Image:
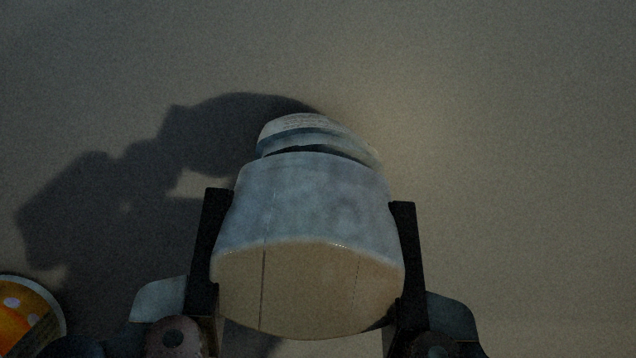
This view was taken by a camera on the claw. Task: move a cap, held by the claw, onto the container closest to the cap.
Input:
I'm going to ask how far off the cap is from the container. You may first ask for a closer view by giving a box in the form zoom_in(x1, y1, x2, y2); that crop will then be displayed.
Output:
zoom_in(220, 70, 470, 320)
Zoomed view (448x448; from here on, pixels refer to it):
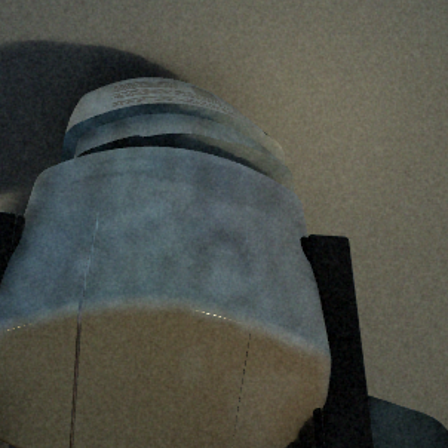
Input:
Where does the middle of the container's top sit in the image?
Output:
[181, 205]
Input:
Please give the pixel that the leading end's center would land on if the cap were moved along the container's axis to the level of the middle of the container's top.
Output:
[163, 220]
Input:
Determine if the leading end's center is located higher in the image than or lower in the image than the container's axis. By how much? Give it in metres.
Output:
0.0026 m lower
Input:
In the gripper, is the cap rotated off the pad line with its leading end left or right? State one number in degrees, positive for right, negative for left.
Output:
1
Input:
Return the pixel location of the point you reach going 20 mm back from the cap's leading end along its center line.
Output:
[163, 293]
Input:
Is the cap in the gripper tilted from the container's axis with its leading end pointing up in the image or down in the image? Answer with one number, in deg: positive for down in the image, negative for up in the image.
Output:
-16
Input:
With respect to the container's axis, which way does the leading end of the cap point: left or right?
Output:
right
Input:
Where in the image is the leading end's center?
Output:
[165, 228]
